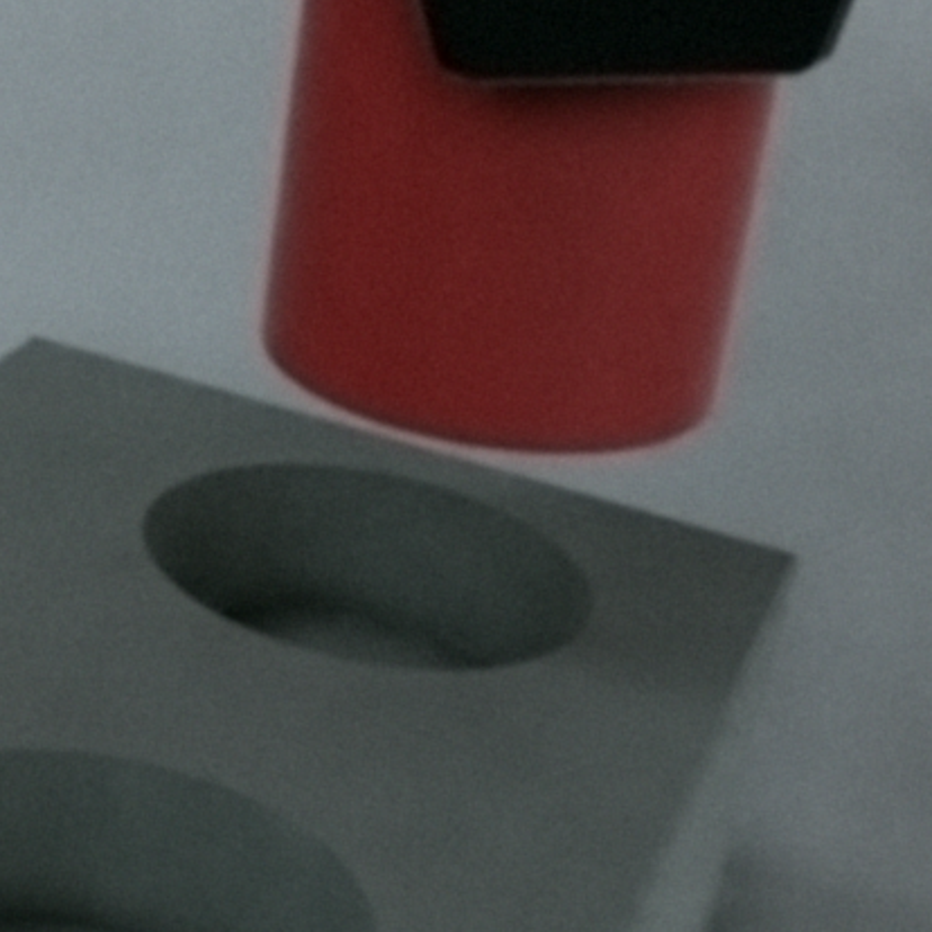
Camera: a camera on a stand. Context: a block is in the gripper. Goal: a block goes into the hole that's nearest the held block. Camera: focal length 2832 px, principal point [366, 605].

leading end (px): [487, 369]
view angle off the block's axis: 70°
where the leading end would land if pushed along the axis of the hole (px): [442, 585]
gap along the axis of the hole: 15 mm
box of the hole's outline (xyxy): [142, 463, 594, 669]
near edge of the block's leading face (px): [473, 452]
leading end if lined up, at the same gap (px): [412, 344]
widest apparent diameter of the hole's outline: 459 px
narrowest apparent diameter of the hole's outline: 190 px
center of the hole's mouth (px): [369, 560]
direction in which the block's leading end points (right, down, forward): [-0.13, 0.90, 0.42]
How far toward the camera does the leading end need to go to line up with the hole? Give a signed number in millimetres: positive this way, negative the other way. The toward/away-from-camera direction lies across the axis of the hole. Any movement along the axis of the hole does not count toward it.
-2
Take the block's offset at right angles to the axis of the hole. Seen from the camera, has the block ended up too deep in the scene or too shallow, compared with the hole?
Too shallow
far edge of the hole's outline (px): [390, 474]
